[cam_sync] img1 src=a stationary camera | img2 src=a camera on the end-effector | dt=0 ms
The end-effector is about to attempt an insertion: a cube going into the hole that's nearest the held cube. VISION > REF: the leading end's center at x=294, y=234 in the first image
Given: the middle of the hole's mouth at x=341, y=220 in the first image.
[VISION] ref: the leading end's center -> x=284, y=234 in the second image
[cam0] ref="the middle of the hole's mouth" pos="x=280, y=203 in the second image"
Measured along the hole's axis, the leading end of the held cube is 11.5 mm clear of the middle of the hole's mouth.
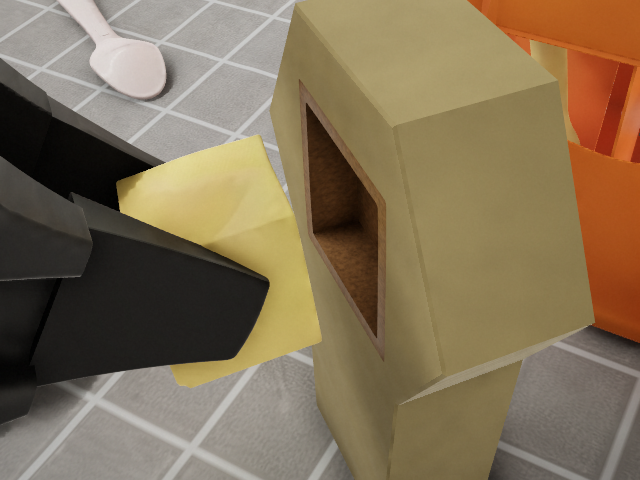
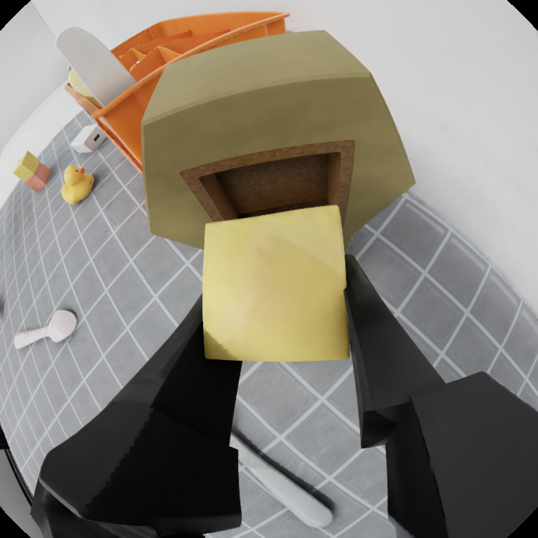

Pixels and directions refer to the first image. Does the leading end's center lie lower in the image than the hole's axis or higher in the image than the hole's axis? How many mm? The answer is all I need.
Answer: Higher, 0.2 mm
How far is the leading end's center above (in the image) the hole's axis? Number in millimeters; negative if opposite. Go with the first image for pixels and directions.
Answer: 0.2
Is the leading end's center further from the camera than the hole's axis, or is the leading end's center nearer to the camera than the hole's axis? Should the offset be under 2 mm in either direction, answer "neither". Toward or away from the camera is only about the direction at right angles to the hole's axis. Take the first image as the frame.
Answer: neither
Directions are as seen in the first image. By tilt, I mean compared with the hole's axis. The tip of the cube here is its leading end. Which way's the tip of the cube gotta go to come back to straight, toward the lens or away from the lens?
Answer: Away
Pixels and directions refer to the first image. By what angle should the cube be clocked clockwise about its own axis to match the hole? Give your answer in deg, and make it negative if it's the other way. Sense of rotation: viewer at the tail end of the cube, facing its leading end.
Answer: 7
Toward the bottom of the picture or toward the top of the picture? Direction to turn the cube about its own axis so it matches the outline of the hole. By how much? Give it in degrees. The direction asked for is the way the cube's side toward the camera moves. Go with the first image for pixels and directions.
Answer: Down, 7°
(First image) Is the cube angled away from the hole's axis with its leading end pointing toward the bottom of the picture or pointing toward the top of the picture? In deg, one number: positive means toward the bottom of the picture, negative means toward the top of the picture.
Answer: -1
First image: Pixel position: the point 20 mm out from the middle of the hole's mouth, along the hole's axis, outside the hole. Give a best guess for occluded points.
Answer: x=259, y=245
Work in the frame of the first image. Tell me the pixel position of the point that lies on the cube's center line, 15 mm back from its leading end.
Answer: x=230, y=254
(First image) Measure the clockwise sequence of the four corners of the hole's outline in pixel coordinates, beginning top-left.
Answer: x=305, y=101, x=379, y=204, x=377, y=339, x=312, y=233
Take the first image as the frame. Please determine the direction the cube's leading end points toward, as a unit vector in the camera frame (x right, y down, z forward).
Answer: [0.95, -0.31, 0.08]
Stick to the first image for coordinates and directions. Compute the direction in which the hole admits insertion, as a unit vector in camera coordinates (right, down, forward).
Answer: [0.92, -0.28, 0.26]
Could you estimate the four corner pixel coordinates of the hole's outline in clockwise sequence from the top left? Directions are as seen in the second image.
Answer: x=197, y=177, x=344, y=148, x=335, y=224, x=238, y=241
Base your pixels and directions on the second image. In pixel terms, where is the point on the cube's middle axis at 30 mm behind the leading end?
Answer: x=289, y=335
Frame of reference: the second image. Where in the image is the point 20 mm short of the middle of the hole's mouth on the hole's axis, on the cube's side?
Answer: x=290, y=259
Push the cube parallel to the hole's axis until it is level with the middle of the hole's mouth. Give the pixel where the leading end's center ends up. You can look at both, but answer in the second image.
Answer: x=278, y=204
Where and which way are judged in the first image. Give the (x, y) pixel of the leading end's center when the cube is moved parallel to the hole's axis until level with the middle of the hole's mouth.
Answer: x=340, y=220
